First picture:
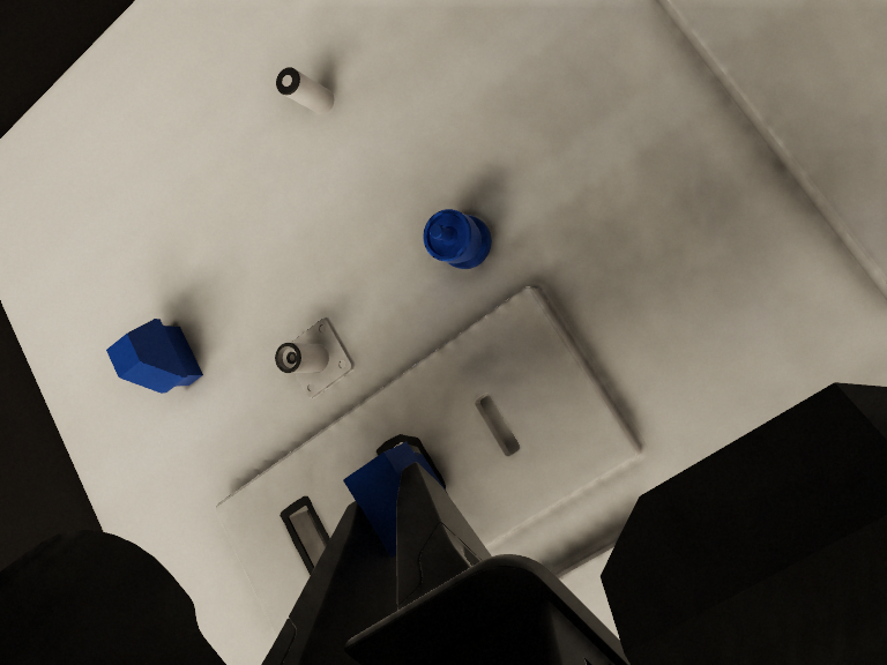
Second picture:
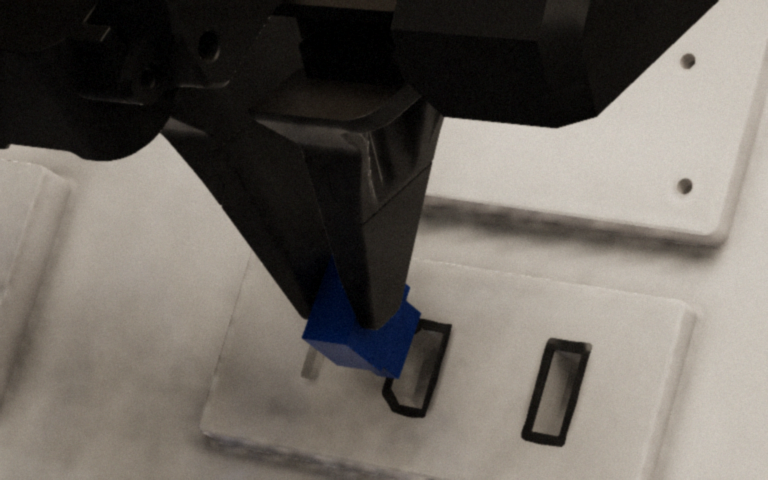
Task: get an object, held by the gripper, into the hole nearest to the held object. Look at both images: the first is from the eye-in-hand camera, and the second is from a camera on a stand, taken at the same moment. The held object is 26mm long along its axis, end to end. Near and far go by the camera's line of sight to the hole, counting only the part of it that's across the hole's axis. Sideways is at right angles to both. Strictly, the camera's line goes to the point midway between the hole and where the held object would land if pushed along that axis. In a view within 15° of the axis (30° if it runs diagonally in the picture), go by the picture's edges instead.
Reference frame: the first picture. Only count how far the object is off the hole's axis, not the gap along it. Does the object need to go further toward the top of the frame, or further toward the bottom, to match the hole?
Further toward the top
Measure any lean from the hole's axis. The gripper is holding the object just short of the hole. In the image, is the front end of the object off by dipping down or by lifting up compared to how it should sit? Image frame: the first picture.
up
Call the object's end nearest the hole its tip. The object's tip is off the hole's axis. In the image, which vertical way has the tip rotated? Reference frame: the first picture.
Up
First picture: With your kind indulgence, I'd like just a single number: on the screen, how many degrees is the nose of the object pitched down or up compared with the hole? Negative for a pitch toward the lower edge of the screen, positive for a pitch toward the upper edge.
+5°
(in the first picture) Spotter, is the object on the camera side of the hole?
Yes
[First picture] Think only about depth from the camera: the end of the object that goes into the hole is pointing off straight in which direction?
Away from the camera
